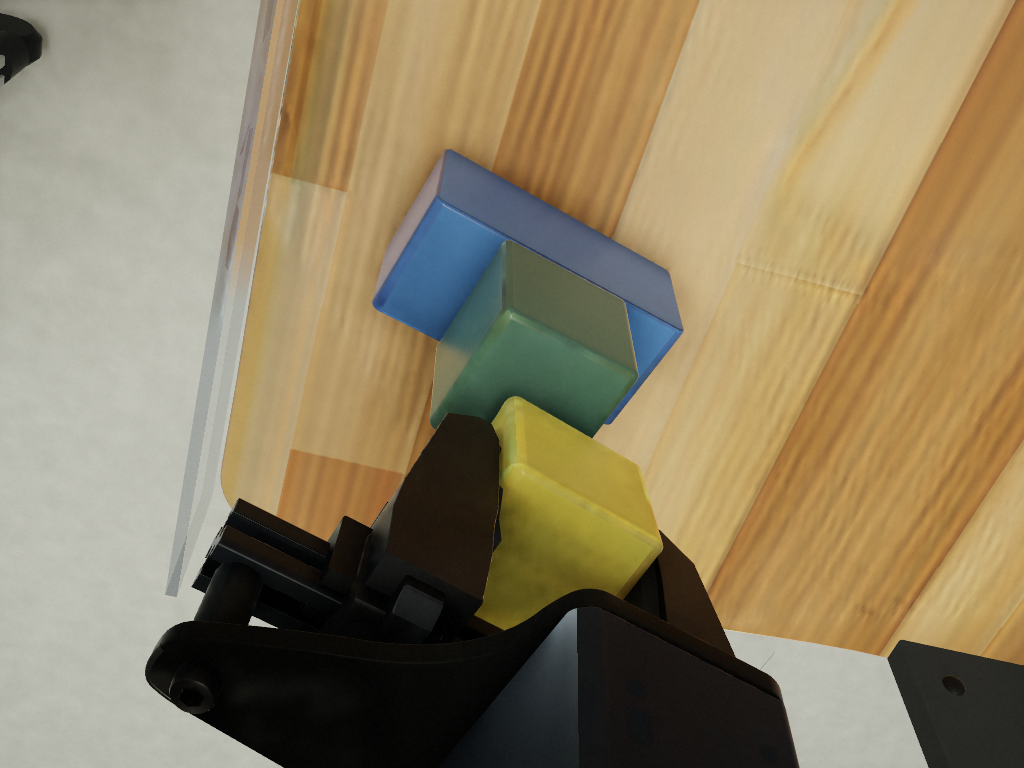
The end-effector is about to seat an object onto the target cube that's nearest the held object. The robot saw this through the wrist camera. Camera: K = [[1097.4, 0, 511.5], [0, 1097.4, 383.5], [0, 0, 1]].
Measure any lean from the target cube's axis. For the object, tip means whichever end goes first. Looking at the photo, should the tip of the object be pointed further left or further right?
It should be pointed further right.

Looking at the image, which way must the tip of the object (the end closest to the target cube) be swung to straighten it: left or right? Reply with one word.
right

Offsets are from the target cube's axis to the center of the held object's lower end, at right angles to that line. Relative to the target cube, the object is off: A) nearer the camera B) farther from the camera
B

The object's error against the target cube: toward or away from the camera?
Away

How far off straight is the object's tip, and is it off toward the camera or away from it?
11°, away from the camera

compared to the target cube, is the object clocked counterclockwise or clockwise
clockwise

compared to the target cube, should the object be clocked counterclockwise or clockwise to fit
counterclockwise
